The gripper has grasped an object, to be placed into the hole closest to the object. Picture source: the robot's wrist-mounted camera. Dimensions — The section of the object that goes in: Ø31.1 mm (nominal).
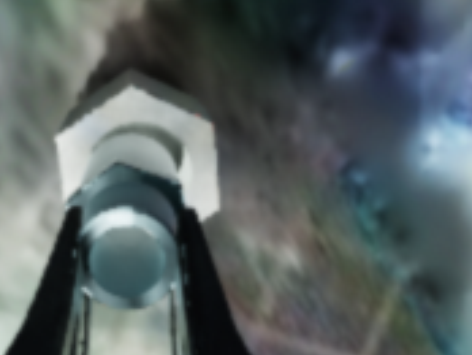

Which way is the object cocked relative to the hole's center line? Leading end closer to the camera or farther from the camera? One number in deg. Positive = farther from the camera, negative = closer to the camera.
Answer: 1
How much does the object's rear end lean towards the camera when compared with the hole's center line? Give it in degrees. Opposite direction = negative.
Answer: 1
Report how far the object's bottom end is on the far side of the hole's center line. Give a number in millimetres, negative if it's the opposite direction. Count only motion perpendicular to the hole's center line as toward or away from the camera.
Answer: 1.3
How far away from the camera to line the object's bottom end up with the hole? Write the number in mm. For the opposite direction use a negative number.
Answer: -1.3
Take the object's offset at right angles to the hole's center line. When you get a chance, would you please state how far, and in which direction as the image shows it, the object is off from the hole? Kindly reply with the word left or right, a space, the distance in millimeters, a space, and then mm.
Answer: left 2.8 mm
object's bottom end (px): (130, 178)
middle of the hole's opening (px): (138, 173)
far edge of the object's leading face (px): (132, 222)
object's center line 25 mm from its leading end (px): (129, 204)
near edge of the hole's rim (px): (136, 121)
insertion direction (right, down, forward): [-0.02, -0.16, 0.99]
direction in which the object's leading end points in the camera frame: [0.00, -0.15, 0.99]
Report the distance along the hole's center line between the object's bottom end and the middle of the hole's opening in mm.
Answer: Can't tell exactly at this size: probably 0 to 3 mm. A closer look would settle it.
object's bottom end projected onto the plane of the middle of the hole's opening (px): (130, 177)
